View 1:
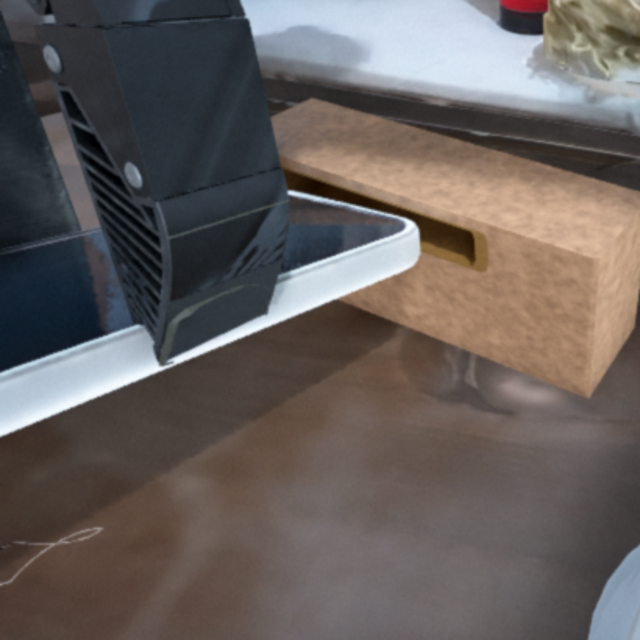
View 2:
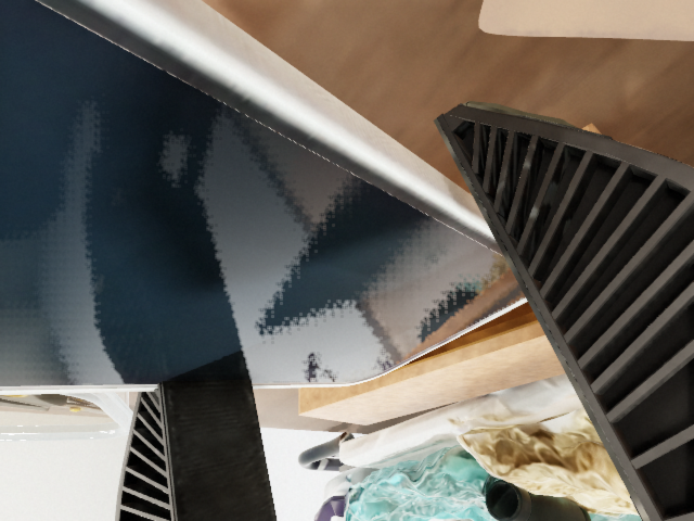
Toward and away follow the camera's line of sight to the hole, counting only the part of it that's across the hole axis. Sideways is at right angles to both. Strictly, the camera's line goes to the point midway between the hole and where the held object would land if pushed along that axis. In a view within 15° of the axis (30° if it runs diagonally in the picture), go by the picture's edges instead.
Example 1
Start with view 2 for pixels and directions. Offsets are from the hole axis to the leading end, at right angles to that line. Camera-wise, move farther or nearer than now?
Farther
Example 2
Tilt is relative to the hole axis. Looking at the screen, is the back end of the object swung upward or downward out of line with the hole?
downward
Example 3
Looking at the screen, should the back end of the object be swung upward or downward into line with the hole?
upward
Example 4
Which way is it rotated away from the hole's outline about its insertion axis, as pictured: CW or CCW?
CCW
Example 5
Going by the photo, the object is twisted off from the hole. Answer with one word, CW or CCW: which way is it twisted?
CCW
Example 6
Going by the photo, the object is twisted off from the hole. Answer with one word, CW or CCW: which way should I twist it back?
CW
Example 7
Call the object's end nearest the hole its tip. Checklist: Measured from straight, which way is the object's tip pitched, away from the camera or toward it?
The tip is pitched 14° away from the camera.
